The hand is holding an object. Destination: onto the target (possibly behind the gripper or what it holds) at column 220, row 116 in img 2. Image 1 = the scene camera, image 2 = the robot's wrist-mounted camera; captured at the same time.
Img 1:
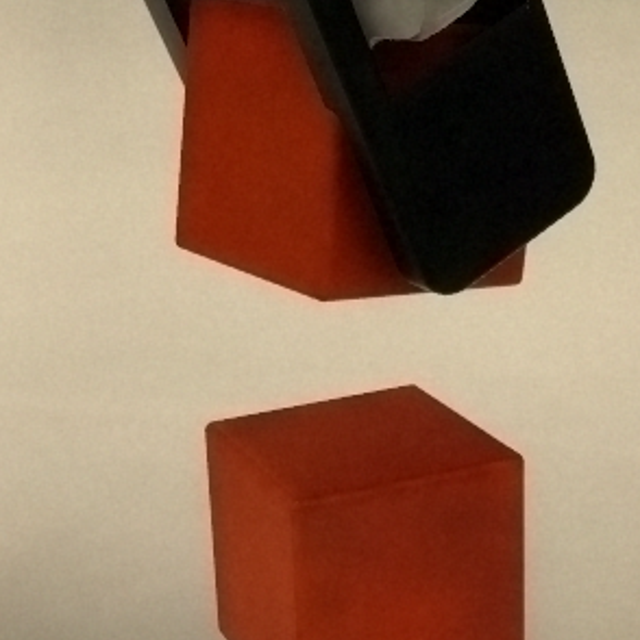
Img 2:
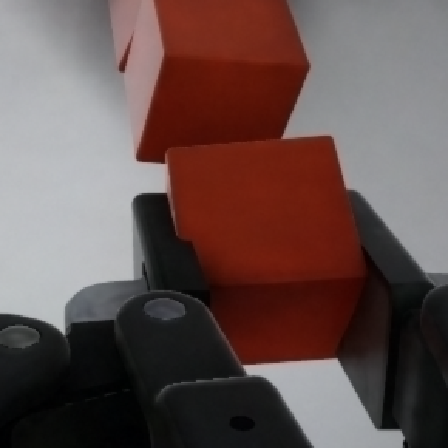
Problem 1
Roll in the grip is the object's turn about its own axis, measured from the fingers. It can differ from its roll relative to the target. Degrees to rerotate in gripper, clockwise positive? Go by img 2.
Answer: +5°
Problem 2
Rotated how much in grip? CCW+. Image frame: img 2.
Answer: +5°
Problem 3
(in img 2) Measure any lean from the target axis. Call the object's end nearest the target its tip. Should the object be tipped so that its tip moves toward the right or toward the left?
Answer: Its tip should move toward the left.
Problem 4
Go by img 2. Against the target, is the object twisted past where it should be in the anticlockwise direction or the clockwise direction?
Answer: anticlockwise
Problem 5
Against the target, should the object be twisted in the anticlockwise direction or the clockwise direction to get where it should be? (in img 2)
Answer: clockwise
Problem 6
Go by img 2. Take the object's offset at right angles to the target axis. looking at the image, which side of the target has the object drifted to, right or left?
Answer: right
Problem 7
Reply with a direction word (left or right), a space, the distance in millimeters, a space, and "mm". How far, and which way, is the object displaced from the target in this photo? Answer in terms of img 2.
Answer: right 1 mm
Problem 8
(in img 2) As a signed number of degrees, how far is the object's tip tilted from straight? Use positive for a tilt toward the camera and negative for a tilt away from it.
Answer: +8°
